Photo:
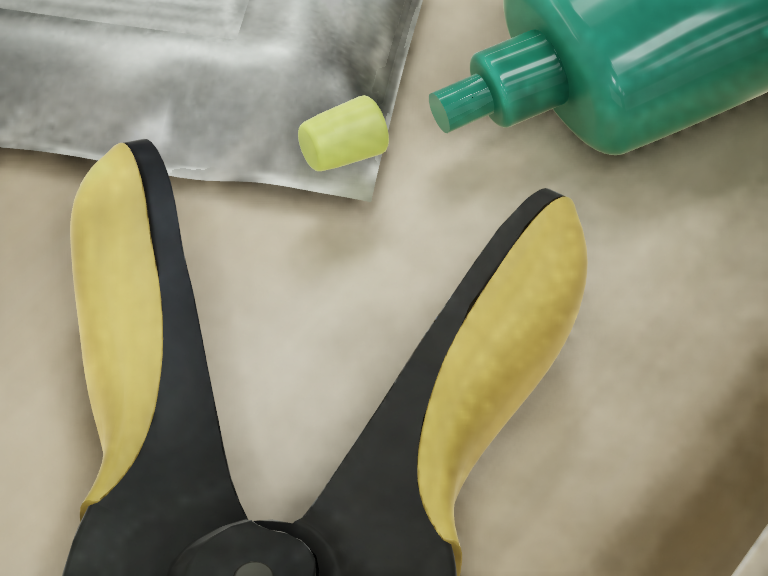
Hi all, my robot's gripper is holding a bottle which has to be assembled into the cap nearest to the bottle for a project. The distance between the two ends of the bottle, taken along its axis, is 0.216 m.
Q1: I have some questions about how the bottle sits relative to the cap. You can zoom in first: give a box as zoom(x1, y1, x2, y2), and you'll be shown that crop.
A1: zoom(300, 0, 560, 260)
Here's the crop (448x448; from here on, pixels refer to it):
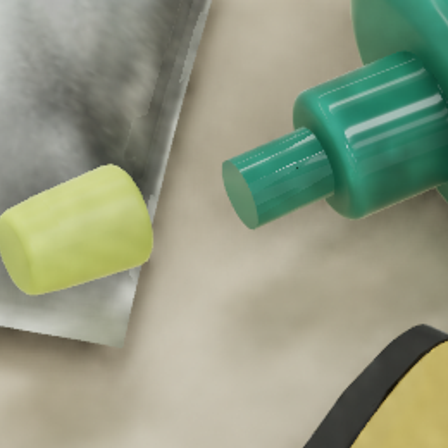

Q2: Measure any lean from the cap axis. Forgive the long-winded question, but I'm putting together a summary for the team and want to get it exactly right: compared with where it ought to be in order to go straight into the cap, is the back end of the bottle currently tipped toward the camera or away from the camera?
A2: Toward

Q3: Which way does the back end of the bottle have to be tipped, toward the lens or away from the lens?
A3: Away from the lens

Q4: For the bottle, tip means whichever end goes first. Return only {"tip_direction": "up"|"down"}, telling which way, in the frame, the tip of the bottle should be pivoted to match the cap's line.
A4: {"tip_direction": "up"}

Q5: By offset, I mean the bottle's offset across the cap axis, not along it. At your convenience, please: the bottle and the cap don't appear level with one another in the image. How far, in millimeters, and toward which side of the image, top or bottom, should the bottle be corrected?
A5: Toward the top, 2.4 mm

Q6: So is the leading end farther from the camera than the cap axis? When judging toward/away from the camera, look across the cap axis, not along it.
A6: yes
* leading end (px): (239, 195)
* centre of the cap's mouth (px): (130, 212)
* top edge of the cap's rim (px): (115, 171)
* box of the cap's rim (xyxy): [110, 171, 151, 253]
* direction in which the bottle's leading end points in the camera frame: [-0.88, 0.40, -0.24]
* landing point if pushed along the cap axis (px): (127, 236)
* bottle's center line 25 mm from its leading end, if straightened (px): (424, 127)
